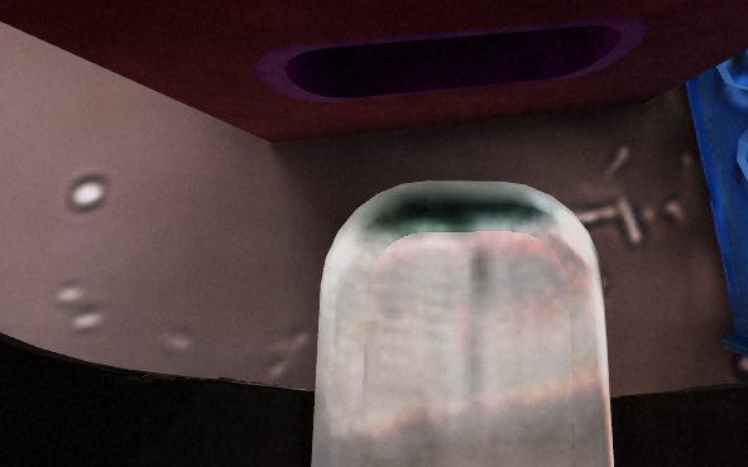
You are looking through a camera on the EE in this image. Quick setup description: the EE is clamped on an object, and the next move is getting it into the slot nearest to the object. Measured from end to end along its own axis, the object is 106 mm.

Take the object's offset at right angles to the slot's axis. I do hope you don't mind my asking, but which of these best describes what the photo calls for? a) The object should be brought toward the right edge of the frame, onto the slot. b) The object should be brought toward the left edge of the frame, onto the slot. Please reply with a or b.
a
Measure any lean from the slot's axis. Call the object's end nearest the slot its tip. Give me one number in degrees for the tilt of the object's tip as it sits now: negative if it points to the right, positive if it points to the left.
-7.5°
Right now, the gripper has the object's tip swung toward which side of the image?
Right
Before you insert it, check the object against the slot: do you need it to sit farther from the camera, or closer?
Closer
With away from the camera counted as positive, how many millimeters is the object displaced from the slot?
16.5 mm
